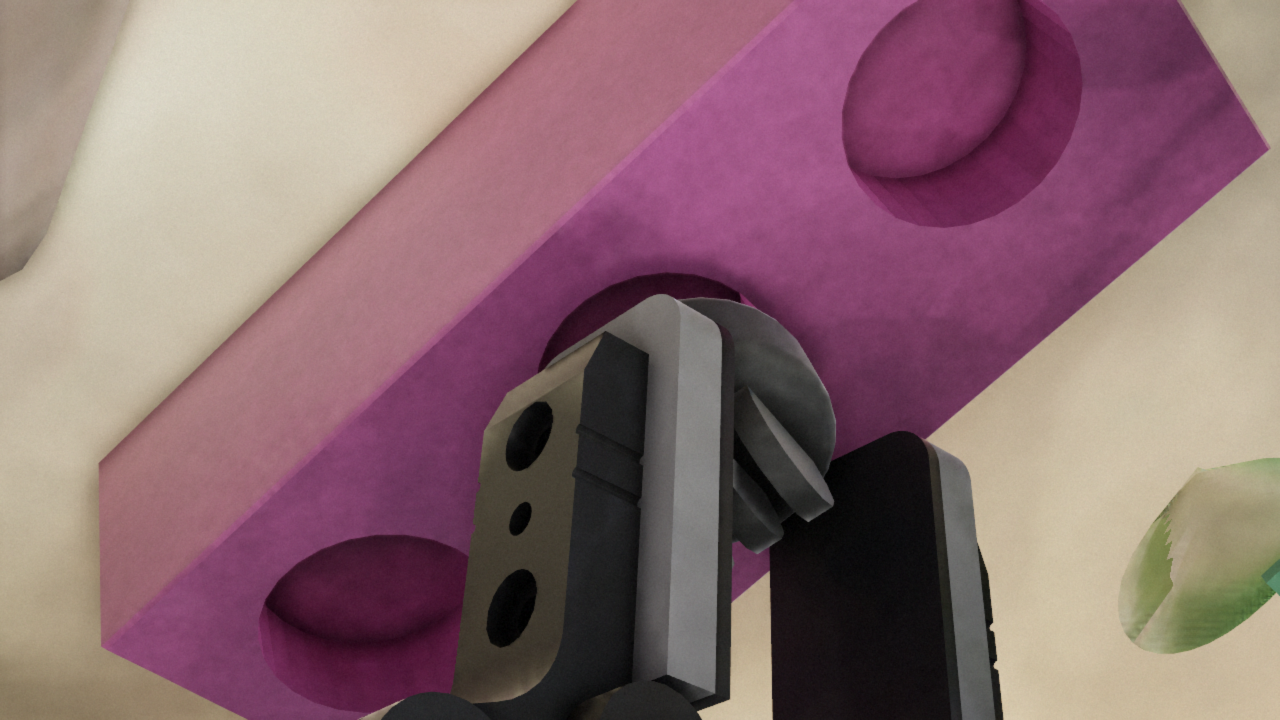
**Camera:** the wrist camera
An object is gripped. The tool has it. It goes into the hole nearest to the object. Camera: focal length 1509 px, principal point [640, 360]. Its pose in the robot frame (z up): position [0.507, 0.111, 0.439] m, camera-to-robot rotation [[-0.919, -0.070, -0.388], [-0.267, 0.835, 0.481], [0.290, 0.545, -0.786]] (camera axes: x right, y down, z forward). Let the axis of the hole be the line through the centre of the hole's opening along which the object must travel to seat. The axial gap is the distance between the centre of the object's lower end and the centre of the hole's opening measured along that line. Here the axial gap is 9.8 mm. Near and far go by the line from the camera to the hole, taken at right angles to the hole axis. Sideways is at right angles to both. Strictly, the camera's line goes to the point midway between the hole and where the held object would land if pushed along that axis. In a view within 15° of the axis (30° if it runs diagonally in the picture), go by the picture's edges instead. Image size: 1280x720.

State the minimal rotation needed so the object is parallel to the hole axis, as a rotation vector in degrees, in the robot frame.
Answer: [3, -2, 0]
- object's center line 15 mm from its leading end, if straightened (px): [739, 486]
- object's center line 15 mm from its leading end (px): [732, 492]
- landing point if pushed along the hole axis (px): [662, 350]
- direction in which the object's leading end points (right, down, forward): [-0.25, -0.58, 0.78]

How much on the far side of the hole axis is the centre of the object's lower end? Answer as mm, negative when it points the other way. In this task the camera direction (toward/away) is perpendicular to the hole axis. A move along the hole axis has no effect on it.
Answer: -3.8

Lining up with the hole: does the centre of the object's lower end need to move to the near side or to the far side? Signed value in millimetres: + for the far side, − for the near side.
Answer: 3.8

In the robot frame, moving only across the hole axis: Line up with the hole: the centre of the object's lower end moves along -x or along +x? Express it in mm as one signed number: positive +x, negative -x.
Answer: -0.9
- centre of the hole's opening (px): [660, 381]

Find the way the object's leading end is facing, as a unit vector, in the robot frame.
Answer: [-0.03, -0.05, -1.00]

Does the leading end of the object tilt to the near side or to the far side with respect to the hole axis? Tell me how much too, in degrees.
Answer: 0.9° to the near side

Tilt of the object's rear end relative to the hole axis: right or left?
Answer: left

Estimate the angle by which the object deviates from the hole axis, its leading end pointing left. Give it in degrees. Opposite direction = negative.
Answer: -3.3
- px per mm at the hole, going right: 8.9
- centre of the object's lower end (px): [690, 400]
